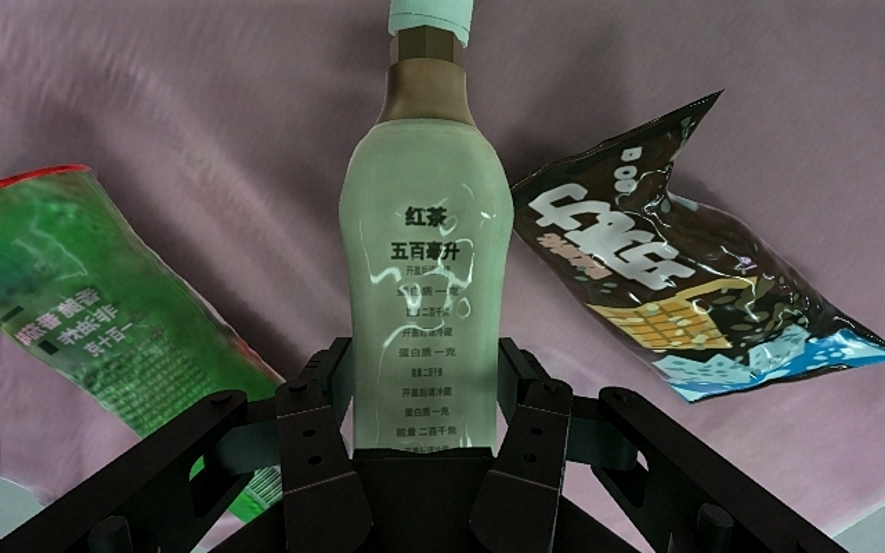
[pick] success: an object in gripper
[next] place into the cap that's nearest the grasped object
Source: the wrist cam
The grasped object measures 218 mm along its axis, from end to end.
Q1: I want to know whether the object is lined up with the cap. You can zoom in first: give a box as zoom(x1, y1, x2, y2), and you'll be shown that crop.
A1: zoom(290, 0, 610, 320)
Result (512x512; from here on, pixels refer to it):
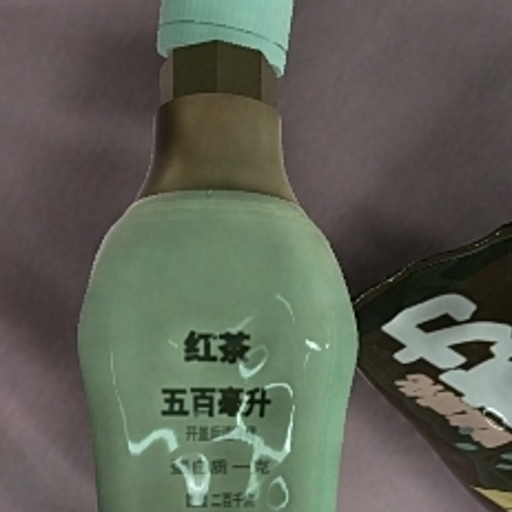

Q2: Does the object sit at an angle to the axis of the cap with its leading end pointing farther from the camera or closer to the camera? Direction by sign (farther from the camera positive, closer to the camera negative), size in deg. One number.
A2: 16

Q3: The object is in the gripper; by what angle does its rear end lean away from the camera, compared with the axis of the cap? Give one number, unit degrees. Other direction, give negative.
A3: -16

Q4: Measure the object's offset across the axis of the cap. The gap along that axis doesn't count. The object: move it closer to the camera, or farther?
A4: Farther

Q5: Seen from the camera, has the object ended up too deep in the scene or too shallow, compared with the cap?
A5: Too shallow

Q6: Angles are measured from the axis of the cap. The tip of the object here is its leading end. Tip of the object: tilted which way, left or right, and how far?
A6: 7° to the left

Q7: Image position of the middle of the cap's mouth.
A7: (220, 63)

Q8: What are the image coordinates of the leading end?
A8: (218, 71)

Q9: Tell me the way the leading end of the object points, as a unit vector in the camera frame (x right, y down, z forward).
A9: [0.01, -0.99, -0.11]

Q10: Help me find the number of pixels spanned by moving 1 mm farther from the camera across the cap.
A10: 0.9

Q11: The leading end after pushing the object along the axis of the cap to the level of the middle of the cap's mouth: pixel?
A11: (221, 46)

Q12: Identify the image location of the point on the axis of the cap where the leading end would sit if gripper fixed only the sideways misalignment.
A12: (217, 85)

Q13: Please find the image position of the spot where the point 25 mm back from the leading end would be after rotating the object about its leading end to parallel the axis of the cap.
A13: (203, 192)
